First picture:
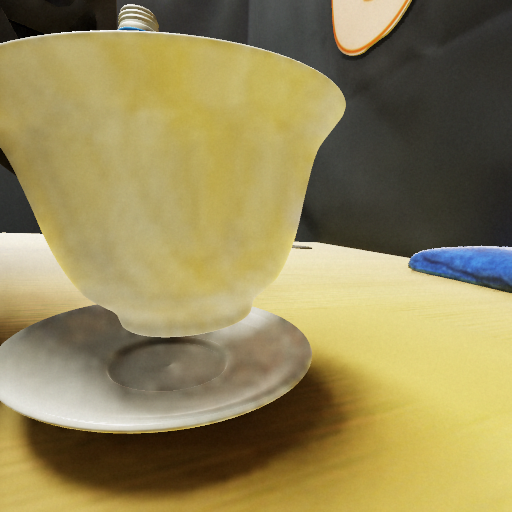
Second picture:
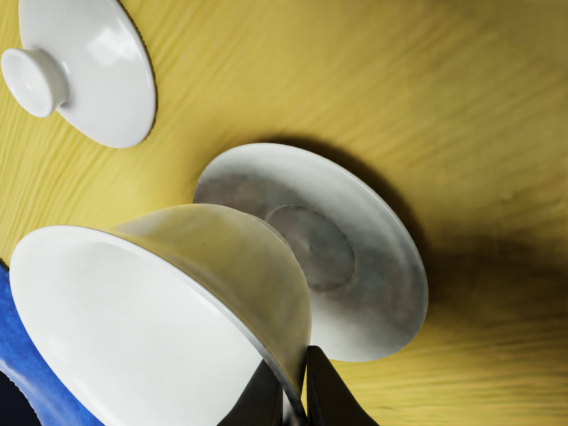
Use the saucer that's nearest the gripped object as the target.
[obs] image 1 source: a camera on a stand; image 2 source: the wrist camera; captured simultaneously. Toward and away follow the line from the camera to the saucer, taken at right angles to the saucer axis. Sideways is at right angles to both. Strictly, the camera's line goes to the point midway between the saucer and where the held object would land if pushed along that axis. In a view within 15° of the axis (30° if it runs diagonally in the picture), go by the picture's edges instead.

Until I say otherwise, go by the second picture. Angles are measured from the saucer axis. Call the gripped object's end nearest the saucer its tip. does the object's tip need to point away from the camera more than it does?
no
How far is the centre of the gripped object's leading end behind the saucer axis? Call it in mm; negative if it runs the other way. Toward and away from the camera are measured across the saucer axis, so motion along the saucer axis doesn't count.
-1
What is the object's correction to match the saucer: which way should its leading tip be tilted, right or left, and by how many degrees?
Right, 3 degrees
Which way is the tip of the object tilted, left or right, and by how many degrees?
Left, 3 degrees
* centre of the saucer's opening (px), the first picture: (171, 333)
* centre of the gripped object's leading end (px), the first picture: (188, 312)
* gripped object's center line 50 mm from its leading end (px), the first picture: (175, 133)
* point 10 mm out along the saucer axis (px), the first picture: (172, 304)
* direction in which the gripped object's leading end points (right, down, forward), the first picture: [0.04, 0.99, 0.14]
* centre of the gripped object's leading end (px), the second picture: (248, 257)
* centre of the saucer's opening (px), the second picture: (293, 265)
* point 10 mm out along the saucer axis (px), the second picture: (279, 283)
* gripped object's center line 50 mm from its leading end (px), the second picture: (150, 373)
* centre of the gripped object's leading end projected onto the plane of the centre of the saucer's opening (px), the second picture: (266, 239)
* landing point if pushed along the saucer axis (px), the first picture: (187, 348)
